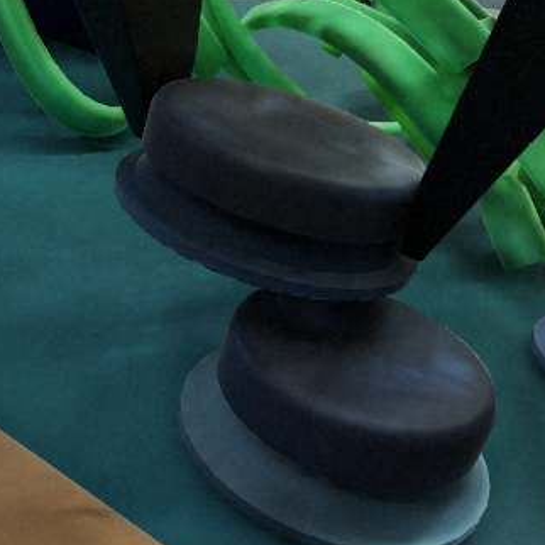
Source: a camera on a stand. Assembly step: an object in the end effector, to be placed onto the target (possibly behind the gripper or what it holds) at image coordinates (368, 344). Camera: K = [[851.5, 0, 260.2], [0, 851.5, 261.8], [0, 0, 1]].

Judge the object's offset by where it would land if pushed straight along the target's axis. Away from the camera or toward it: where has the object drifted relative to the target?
Away from it

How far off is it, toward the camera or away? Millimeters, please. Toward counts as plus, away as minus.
-15.5 mm

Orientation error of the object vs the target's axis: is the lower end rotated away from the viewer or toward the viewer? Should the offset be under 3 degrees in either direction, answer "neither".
neither

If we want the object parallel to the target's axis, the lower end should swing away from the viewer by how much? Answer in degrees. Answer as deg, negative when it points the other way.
+1

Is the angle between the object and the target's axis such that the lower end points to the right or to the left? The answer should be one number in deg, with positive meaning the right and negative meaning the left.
-1

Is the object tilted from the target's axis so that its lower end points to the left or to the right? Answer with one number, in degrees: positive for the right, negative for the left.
-1
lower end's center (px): (266, 221)
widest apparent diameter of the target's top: 274 px
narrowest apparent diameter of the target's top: 130 px
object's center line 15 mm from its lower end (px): (290, 144)
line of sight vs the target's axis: 62 degrees
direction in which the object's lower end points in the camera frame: [-0.29, 0.87, 0.41]
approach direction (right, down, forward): [-0.26, 0.86, 0.43]
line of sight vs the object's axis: 68 degrees
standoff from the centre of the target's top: 8.7 mm
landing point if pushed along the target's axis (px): (253, 263)
